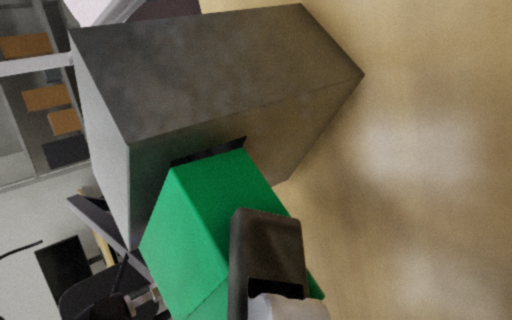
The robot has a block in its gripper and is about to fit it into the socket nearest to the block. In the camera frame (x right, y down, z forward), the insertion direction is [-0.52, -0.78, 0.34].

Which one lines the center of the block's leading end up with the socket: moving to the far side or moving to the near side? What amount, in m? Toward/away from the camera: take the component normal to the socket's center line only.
Far side, 0.011 m
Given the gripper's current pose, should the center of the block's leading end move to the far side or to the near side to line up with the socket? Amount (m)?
Far side, 0.011 m
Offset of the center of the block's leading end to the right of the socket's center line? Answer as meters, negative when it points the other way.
-0.007
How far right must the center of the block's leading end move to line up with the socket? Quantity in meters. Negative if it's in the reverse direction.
0.007
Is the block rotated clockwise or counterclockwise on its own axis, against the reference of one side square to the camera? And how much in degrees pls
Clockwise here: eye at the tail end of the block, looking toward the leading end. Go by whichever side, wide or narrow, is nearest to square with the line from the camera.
Clockwise, 28°
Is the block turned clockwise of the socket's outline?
Yes.
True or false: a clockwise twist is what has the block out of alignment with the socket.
True
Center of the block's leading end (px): (186, 201)
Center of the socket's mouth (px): (198, 188)
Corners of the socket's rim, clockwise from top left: (170, 161), (247, 135), (216, 205), (159, 230)
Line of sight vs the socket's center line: 69°
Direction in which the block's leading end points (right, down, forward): [-0.54, -0.77, 0.34]
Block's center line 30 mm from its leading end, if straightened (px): (221, 266)
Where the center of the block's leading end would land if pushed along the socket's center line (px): (179, 188)
